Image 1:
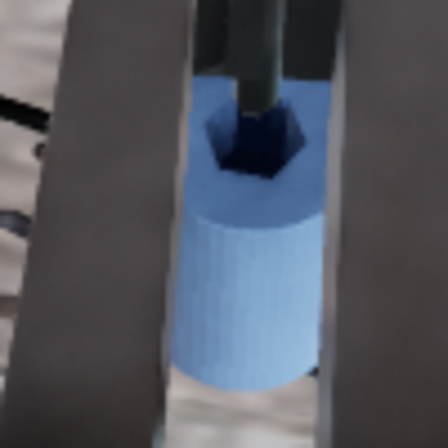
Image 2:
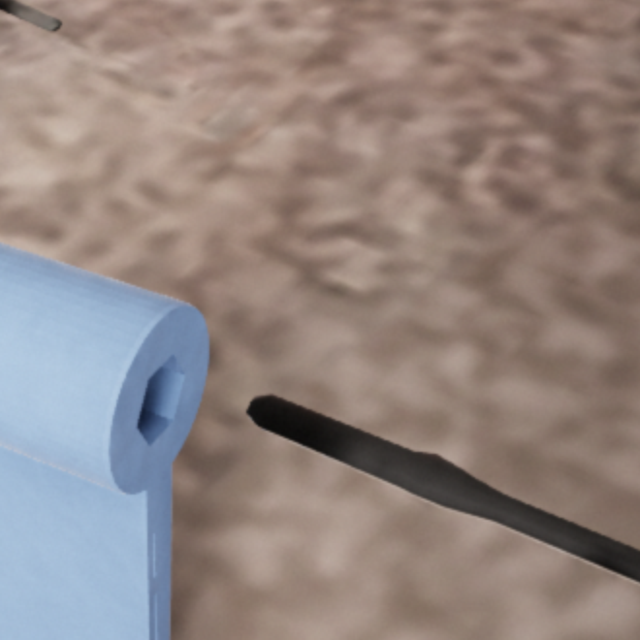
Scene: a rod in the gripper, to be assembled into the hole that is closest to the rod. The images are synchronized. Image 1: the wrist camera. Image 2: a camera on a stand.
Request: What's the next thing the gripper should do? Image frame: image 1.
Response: Tilt the rod's rear end 5° toward the viewer, pivoting on its leading end. Move the rod 3.6 mm away from the viewer. Then push it straight in.
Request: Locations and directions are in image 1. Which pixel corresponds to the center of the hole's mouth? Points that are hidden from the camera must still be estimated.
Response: (254, 134)
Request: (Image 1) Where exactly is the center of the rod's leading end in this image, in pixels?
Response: (254, 108)
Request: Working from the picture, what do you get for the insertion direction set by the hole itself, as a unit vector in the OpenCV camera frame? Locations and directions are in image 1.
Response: [0.01, 0.58, 0.82]
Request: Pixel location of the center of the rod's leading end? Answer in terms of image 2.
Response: (251, 405)
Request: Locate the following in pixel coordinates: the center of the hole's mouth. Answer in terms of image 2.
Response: (161, 400)
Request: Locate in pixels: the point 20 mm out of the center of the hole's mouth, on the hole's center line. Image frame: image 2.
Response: (343, 465)
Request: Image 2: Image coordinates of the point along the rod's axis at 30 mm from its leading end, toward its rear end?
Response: (553, 532)
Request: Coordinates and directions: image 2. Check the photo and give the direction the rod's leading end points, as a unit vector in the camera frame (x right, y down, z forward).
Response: [-0.84, -0.34, 0.42]
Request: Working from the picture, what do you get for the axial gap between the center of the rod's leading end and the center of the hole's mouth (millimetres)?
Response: 10.3 mm
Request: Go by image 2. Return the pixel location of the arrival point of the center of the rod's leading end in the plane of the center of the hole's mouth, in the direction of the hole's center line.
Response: (159, 373)
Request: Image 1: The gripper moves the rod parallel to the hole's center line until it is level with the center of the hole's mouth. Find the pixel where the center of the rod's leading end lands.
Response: (249, 167)
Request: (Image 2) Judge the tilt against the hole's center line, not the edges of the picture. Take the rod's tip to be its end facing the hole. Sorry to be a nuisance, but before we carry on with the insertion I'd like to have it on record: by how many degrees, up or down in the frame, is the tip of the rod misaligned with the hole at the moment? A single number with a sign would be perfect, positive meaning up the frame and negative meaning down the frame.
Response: +3°
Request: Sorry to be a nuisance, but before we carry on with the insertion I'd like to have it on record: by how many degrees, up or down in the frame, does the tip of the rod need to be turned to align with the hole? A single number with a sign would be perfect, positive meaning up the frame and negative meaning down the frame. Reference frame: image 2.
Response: -3°
